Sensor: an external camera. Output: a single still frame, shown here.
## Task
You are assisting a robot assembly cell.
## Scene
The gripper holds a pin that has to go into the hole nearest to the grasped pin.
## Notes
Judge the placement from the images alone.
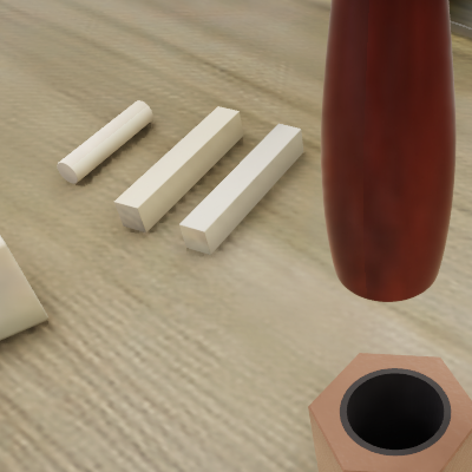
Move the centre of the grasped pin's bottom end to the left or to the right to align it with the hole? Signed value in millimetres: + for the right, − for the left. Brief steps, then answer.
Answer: Leading end at (386, 268), hole at (395, 409)
Gap along the axis ≈ 33.3 mm
Pushed straight in, it lands at (387, 399)
Its miss has a component of 8.2 px to the left
Scale that way ≈ 4.94 px/mm
Offset = 8.2 / 4.94 = 1.7 mm
So: 1.7
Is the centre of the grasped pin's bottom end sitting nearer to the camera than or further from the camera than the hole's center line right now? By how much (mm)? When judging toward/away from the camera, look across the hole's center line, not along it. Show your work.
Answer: Leading end at (386, 268), hole at (395, 409)
Gap along the axis ≈ 33.3 mm
Pushed straight in, it lands at (387, 399)
Its miss has a component of 10.4 px further from the camera
Scale that way ≈ 3.85 px/mm
Offset = 10.4 / 3.85 = 2.7 mm
So: 2.7 mm further
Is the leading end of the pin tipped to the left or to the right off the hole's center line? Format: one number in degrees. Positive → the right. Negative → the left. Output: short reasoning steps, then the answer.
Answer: Leading end at (386, 268)
30 mm back along its center line: (389, 74)
If it were straight, that would be at (386, 73)
The difference has a component of 2.8 px to the right
At about 8.11 px/mm, that's 2.8 / 8.11 = 0.3 mm
Its rear end leans asin(0.3 / 30) = 1° that way, so its leading end points to the left
So: -1
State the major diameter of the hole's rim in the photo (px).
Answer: 97
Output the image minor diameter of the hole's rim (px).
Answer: 76
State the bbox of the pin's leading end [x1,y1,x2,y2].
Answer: [334, 234, 439, 305]
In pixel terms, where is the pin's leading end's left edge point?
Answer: (334, 267)
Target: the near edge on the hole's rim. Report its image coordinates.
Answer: (395, 449)
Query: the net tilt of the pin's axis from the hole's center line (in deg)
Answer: 1
